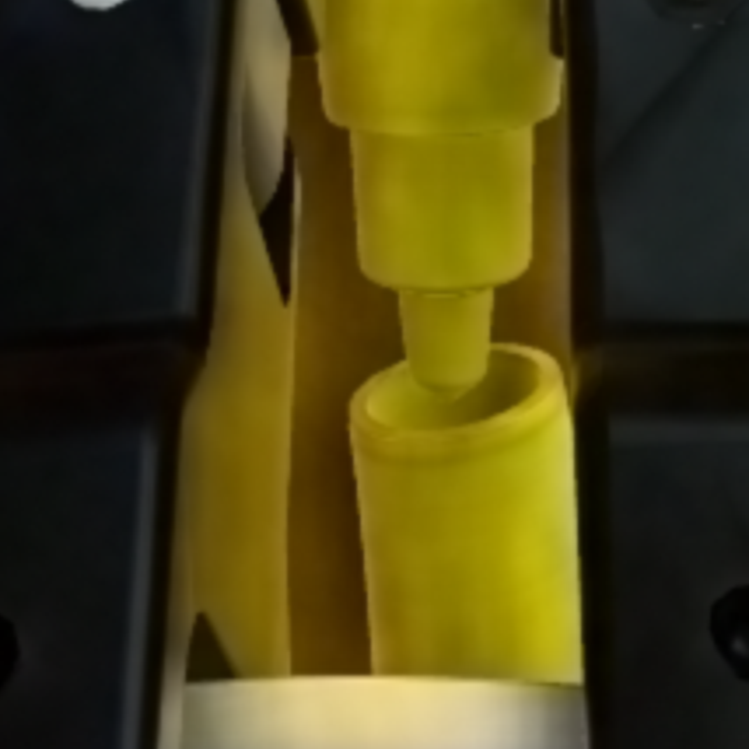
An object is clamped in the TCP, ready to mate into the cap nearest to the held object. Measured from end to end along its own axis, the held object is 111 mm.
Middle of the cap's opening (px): [454, 388]
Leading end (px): [448, 404]
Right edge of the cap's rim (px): [541, 371]
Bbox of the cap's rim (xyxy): [366, 350, 540, 430]
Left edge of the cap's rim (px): [366, 406]
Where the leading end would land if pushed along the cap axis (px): [454, 442]
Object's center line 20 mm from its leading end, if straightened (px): [399, 102]

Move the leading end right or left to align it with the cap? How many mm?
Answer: Right, 0.6 mm

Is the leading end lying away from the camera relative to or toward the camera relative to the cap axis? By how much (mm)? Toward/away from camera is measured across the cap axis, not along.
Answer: Toward, 8.5 mm

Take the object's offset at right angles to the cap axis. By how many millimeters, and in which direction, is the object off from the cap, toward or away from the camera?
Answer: 8.5 mm toward the camera

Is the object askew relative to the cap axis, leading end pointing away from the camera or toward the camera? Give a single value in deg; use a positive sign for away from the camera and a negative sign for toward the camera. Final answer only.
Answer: -1

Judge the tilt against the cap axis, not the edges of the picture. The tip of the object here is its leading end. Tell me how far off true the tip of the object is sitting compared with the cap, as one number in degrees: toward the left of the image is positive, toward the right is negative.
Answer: 8°

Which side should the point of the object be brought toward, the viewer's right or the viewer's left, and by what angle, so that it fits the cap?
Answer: The viewer's right, 8°
